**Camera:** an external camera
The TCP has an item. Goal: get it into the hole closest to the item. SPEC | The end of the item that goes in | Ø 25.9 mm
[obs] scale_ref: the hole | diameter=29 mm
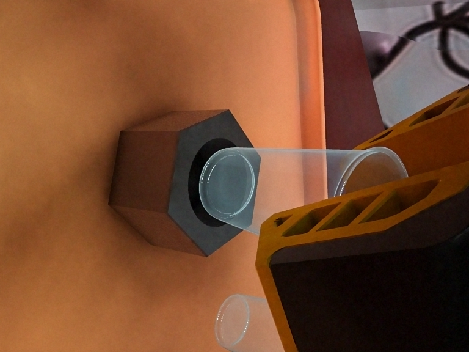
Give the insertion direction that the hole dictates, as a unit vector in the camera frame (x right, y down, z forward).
[-0.77, -0.06, 0.63]

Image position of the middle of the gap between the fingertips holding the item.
(310, 205)

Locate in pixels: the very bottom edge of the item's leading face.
(223, 220)

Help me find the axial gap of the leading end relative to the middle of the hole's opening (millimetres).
3.8 mm

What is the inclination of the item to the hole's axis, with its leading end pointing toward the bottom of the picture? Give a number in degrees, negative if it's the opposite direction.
-4

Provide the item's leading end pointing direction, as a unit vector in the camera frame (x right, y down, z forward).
[-0.65, -0.12, 0.75]

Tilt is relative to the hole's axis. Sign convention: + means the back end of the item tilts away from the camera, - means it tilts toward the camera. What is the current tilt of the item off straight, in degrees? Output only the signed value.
-9

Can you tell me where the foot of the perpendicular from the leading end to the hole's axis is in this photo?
(228, 183)

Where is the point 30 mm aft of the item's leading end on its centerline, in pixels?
(298, 198)

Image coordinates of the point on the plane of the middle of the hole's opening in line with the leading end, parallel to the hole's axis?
(219, 183)

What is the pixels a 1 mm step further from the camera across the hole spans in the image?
2.0

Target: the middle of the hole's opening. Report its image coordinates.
(219, 182)
